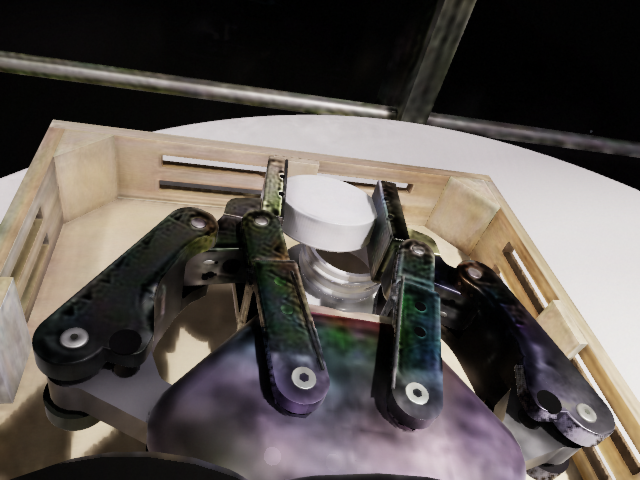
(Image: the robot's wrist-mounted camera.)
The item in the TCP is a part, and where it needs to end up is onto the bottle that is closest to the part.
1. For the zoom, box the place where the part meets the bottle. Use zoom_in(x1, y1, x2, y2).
zoom_in(210, 120, 440, 350)
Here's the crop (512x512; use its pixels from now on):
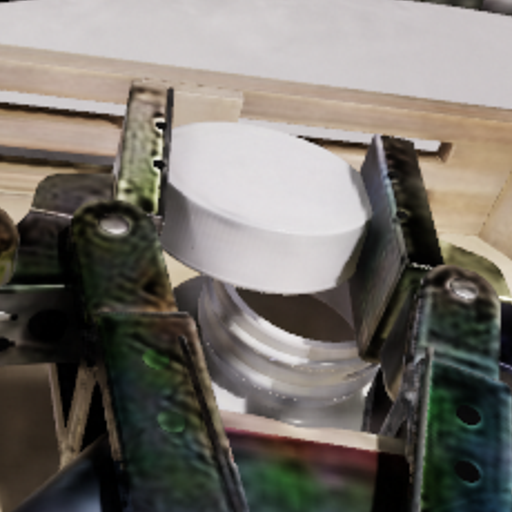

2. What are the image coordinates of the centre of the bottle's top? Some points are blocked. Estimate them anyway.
[311, 276]

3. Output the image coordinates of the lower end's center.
[249, 230]

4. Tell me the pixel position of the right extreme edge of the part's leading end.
[358, 264]

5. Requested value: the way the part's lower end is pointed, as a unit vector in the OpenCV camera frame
[-0.24, 0.83, 0.50]

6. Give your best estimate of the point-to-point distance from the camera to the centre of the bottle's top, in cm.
19.0 cm

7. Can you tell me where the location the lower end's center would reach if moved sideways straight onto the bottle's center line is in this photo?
[320, 252]

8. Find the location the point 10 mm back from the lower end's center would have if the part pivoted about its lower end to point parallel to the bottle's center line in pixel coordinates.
[264, 187]

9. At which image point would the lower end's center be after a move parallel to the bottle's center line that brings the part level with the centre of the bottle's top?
[242, 254]

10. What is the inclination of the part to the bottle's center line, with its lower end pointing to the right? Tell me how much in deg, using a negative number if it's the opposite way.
2.7

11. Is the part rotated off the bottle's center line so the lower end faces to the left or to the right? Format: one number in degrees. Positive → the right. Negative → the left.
2.7

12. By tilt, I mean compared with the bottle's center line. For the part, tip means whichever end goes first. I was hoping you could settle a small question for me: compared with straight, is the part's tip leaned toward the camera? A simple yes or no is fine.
Yes

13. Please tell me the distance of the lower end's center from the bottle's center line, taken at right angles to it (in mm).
13.1
